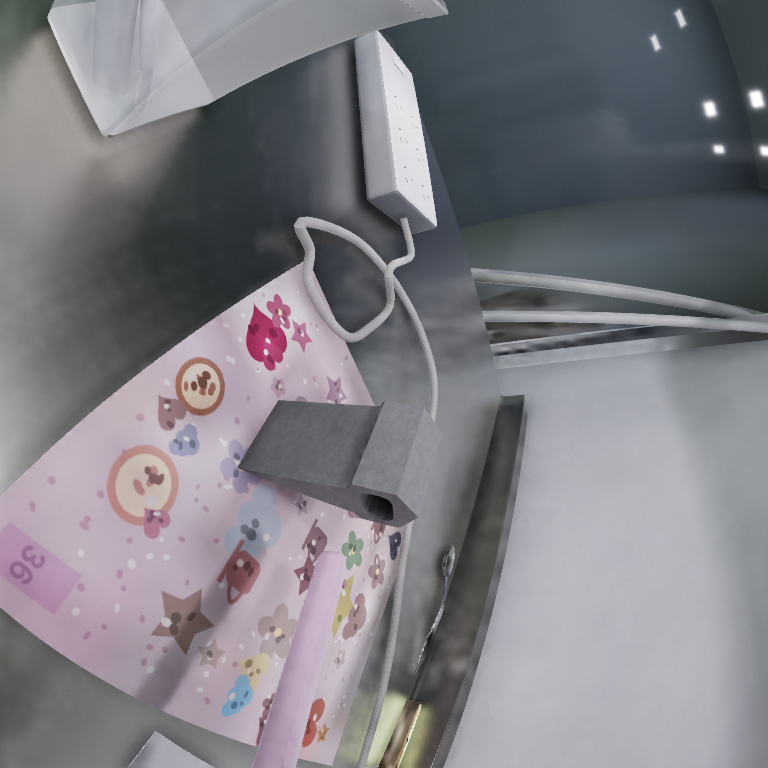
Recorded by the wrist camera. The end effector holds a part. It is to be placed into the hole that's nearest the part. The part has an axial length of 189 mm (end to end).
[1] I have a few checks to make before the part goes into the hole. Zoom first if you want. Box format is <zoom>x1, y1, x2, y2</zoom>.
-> <zoom>170, 430, 470, 730</zoom>
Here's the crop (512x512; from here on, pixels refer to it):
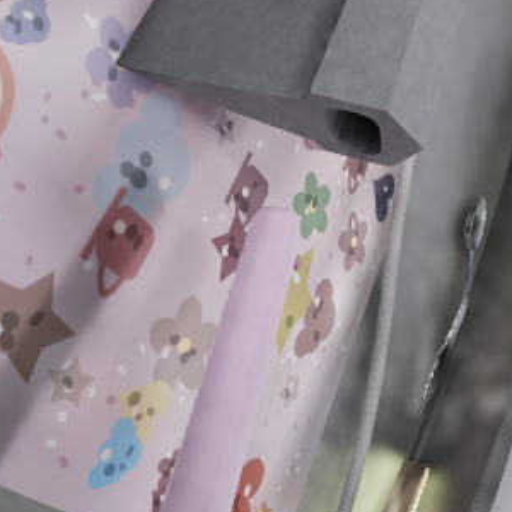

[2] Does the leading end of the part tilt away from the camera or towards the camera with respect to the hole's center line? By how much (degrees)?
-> 19° away

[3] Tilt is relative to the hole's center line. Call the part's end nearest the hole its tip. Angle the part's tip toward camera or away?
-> toward
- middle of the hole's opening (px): (352, 132)
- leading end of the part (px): (279, 223)
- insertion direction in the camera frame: [0.29, -0.69, 0.67]
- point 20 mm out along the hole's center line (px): (321, 219)
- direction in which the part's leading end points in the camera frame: [0.14, -0.46, 0.88]

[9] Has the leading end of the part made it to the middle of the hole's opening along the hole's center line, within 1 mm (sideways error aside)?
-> no
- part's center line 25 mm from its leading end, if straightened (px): (232, 340)
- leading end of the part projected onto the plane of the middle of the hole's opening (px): (318, 121)
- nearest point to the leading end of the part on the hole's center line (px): (315, 236)
